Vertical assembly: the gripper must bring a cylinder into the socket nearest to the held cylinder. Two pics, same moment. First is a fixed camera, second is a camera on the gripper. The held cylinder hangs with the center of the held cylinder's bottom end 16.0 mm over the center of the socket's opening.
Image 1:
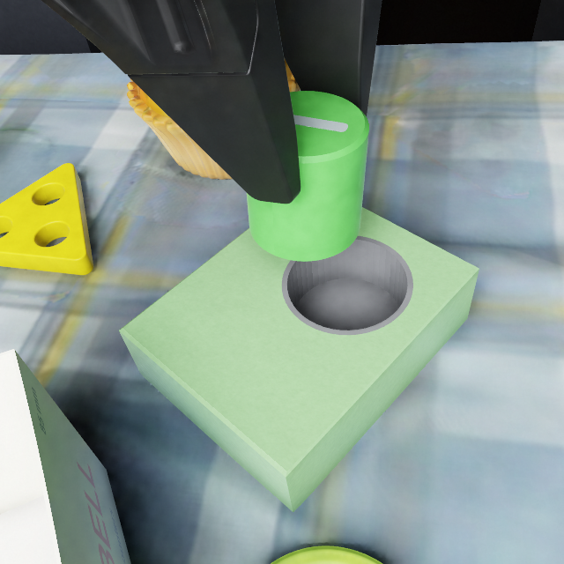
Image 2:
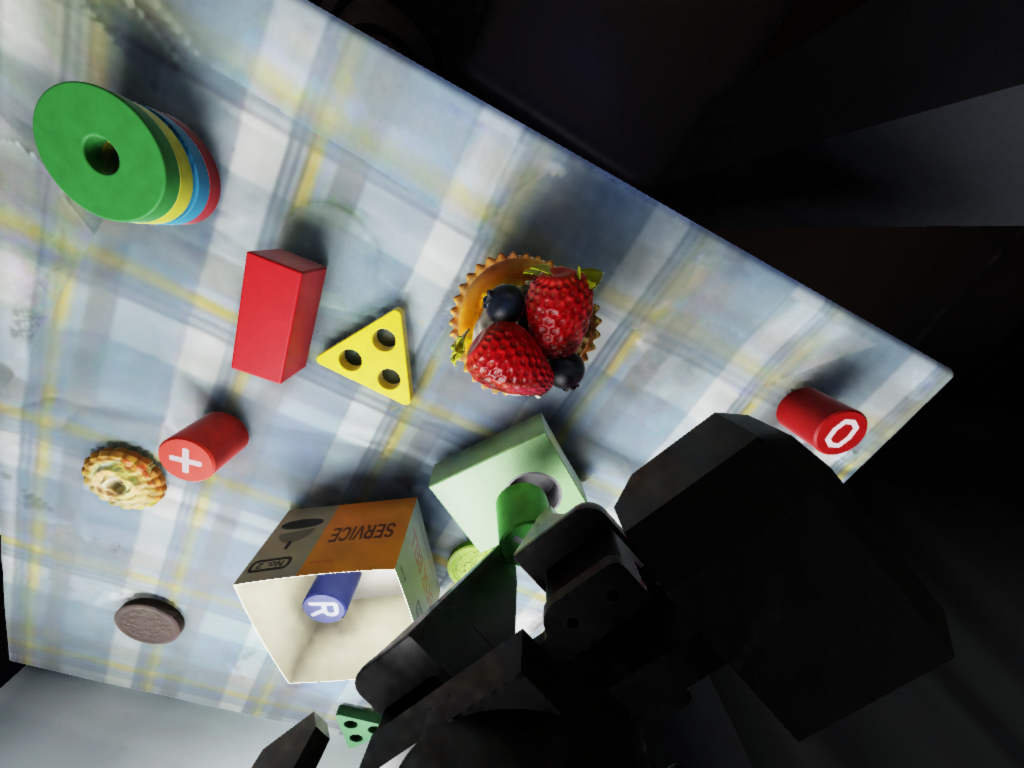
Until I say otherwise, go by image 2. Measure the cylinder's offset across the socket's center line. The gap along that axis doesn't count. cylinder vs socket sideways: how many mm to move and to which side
6.8 mm, right
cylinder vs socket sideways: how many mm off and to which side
6.8 mm, left
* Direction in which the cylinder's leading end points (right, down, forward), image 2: [-0.10, -0.37, 0.93]
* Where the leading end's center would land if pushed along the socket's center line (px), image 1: (308, 267)
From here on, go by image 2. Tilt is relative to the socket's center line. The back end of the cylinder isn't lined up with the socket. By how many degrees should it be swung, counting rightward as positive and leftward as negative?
-4°
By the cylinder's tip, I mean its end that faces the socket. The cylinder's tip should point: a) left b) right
b
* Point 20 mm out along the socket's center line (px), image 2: (535, 521)
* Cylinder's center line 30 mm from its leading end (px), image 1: (304, 121)
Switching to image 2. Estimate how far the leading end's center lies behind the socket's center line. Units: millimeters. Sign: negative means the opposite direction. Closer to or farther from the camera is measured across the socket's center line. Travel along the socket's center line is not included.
-9.7
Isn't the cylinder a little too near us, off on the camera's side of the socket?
Yes
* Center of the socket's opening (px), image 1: (346, 281)
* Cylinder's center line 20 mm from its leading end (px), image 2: (526, 530)
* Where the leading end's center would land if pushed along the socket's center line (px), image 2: (519, 484)
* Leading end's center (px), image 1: (304, 225)
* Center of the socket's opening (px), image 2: (532, 496)
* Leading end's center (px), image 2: (521, 503)
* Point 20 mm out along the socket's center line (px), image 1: (346, 228)
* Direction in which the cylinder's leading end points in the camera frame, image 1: [0.03, 0.68, 0.73]
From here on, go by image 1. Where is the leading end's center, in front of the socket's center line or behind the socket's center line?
Behind
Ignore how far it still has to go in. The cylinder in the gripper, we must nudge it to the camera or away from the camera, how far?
To the camera, 6.0 mm.
